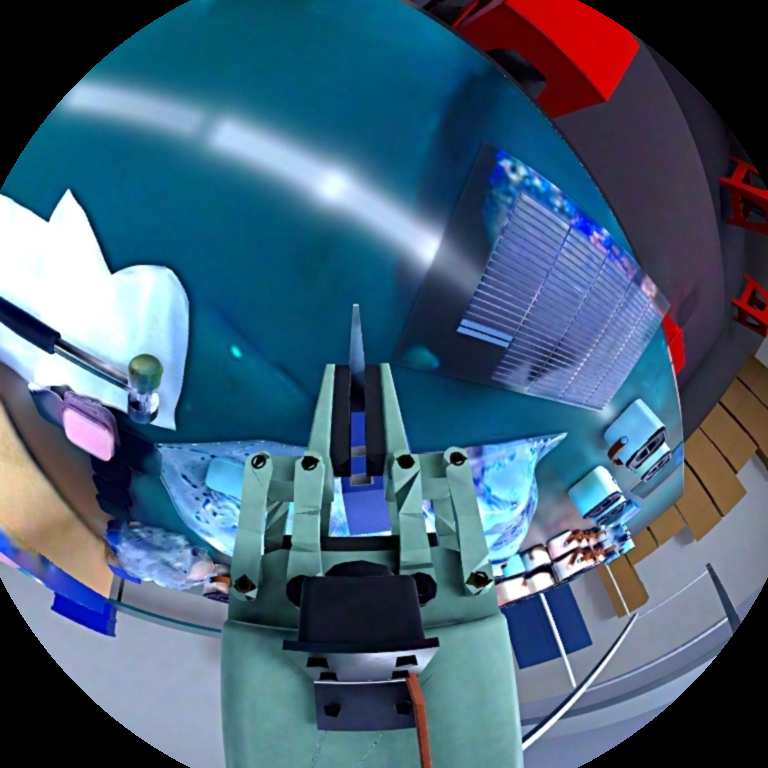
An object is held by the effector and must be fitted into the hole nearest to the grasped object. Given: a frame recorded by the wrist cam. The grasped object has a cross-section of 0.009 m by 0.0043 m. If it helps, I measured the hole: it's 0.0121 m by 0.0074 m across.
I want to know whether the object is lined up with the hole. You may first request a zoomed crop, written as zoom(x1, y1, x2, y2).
zoom(280, 340, 430, 490)
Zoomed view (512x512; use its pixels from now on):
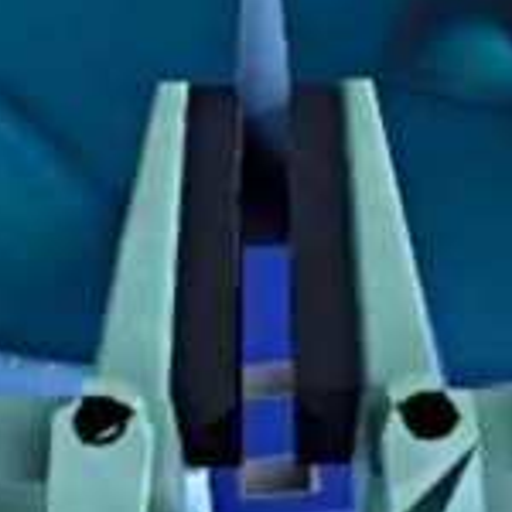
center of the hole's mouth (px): (265, 381)
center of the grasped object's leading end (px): (267, 239)
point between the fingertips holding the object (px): (265, 145)
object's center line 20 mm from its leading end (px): (264, 140)
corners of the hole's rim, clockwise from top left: (231, 369), (295, 362), (300, 393), (234, 399)
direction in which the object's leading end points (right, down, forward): [-0.03, 0.79, 0.61]
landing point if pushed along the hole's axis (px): (274, 373)
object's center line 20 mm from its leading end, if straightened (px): (262, 140)
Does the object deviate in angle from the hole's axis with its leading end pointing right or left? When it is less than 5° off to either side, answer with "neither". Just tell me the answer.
neither
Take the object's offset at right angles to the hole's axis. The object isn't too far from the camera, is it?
Yes, it is.
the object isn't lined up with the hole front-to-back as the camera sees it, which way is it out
back, away from the camera
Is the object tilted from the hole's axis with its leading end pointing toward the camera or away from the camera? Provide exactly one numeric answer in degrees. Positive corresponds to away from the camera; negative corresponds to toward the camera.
0.1
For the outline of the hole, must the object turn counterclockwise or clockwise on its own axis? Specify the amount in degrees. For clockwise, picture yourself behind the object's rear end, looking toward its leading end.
4.8° counterclockwise
